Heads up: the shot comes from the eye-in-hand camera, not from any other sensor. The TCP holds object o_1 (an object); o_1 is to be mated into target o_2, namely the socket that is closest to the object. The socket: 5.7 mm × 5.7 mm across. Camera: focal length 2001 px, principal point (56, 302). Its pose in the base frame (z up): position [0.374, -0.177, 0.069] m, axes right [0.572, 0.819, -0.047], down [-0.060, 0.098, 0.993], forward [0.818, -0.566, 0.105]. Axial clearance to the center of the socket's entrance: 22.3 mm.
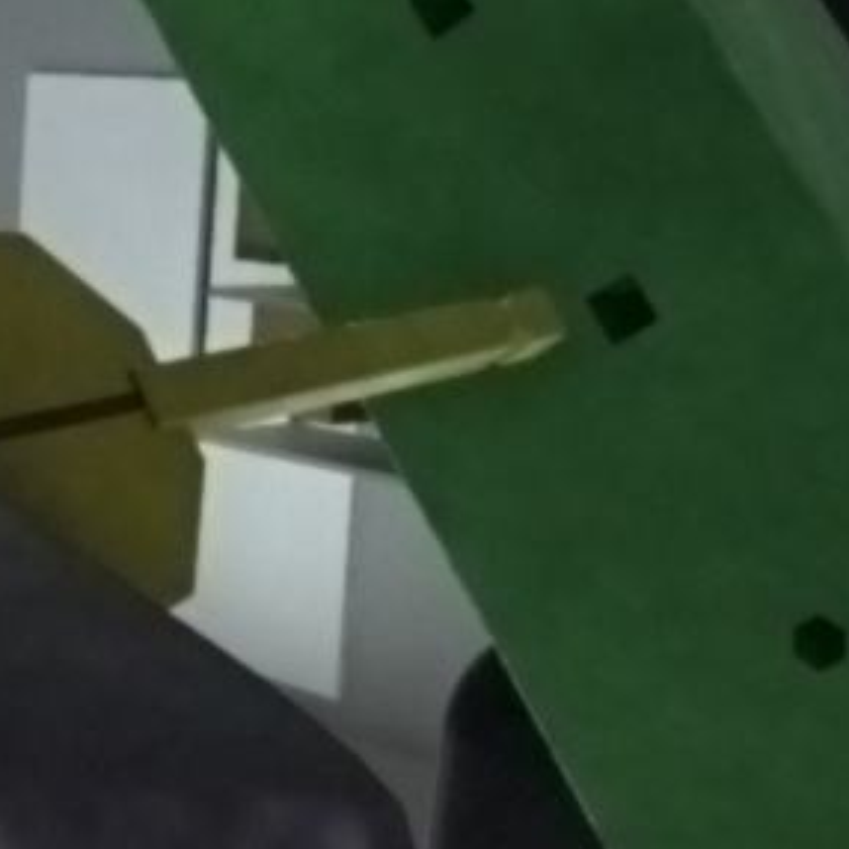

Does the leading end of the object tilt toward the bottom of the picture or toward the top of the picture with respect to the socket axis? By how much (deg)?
up, 1°

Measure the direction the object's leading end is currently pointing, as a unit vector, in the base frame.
[0.97, 0.21, -0.08]

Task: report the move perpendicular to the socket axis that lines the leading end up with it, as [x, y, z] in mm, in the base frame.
[0.0, 0.2, 0.1]

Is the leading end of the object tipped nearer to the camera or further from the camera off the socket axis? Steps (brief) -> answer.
Leading end at (537, 322)
50 mm back along its center line: (160, 403)
If it were straight, that would be at (278, 369)
The difference has a component of 131.6 px further from the camera
At about 11.57 px/mm, that's 131.6 / 11.57 = 11.4 mm
Its rear end leans asin(11.4 / 50) = 13° that way, so its leading end points nearer to the camera
Answer: nearer

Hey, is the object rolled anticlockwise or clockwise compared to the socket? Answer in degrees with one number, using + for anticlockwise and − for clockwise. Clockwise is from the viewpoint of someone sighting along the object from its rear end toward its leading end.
0

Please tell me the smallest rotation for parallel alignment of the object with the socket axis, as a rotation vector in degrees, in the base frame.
[0, -5, -12]

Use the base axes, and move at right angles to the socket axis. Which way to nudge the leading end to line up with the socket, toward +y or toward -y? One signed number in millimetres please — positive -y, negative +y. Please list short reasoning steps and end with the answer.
Move toward the bottom of the picture ≈ 0.2 mm, along [0.00, 0.27, 0.96]
Move further from the camera ≈ -0.1 mm, along [0.00, -0.96, 0.27]
y: 0.2 × 0.27 + -0.1 × -0.96 = 0.2 mm
Answer: -0.2

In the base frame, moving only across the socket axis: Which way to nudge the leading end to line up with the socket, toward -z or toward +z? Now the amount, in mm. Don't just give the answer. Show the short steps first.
Move toward the bottom of the picture ≈ 0.2 mm, along [0.00, 0.27, 0.96]
Move further from the camera ≈ -0.1 mm, along [0.00, -0.96, 0.27]
z: 0.2 × 0.96 + -0.1 × 0.27 = 0.2 mm
Answer: +z, 0.2 mm

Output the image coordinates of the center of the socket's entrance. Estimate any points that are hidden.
(621, 309)

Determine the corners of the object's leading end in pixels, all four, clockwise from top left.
(506, 312), (544, 286), (569, 333), (531, 358)

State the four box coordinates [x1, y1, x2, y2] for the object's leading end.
[506, 286, 569, 358]

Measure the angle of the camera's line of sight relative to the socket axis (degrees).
20°

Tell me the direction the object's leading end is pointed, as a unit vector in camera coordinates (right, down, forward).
[0.74, -0.12, 0.67]

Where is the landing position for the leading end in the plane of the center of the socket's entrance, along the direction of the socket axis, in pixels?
(620, 307)
